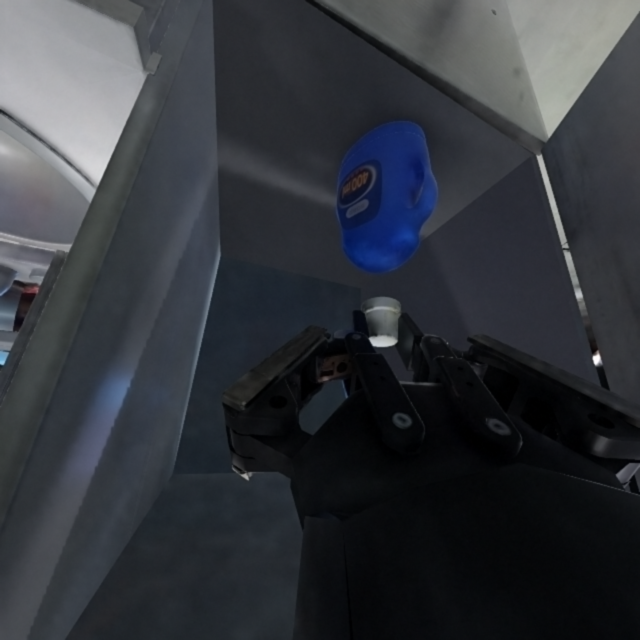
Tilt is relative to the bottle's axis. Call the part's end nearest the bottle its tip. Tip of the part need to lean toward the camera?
Yes

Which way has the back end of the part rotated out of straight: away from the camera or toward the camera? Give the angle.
Toward the camera, 7°

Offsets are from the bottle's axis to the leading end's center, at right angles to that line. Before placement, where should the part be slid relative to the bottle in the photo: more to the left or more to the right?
It should be slid more to the right.

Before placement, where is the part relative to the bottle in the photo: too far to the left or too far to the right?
It's too far to the left.
